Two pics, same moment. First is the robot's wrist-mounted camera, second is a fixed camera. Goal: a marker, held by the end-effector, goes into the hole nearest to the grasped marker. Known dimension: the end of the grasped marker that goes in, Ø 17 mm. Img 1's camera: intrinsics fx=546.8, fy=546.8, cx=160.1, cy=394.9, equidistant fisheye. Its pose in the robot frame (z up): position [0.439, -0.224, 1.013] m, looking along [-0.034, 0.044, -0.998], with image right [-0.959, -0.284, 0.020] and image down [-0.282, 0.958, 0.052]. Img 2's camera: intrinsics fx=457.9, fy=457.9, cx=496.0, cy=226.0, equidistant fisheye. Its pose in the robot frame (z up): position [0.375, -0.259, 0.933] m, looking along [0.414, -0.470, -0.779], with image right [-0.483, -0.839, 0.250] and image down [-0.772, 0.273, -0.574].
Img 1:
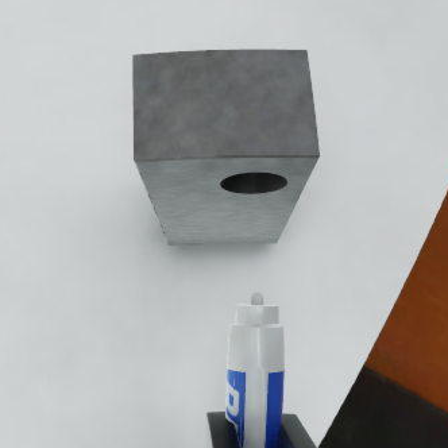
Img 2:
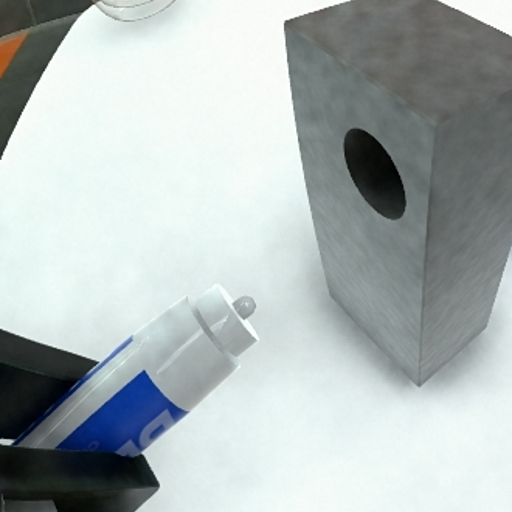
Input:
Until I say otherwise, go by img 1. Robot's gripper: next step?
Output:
Swing the marker's rear end 3° right and 8° toward the camera, pivoting on its leading end. Move the marker 12 mm toward the camera. Then guide it straight in.
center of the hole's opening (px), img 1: (253, 183)
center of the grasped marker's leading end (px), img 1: (257, 292)
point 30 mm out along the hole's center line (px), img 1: (259, 290)
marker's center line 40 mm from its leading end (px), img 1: (253, 427)
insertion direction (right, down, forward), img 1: [-0.02, -1.00, -0.05]
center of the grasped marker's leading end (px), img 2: (253, 299)
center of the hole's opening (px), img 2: (372, 175)
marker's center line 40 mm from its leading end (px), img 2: (100, 425)
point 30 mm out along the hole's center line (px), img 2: (228, 262)
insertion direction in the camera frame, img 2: [0.65, -0.50, 0.57]
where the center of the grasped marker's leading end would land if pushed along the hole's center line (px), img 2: (376, 219)
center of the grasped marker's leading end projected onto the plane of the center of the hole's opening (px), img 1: (252, 196)
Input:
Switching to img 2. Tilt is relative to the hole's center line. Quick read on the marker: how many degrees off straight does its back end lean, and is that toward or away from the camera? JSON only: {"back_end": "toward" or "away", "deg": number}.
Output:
{"back_end": "away", "deg": 8}
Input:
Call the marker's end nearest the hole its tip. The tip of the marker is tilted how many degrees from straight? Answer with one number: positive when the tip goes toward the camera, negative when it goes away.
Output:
+8°
